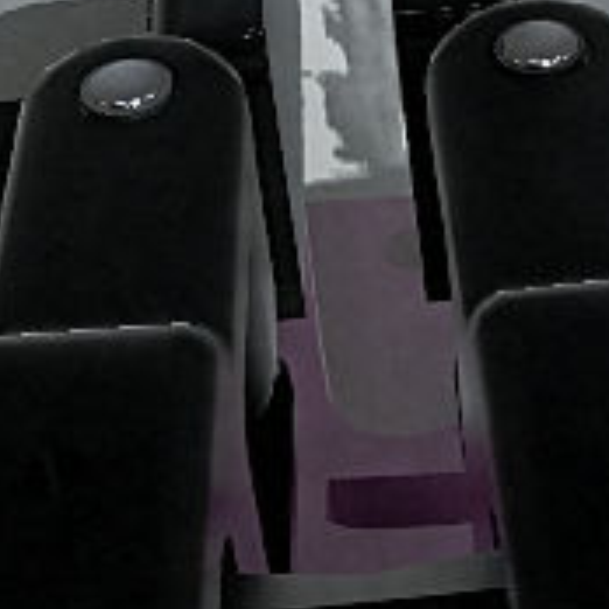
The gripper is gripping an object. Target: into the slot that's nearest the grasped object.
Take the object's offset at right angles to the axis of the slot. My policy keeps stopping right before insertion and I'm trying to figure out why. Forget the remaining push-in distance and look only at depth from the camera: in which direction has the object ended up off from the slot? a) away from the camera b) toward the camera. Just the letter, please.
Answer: a
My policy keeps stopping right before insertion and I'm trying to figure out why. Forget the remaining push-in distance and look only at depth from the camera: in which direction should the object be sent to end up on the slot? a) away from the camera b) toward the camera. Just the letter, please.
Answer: b
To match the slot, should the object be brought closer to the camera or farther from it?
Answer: Closer
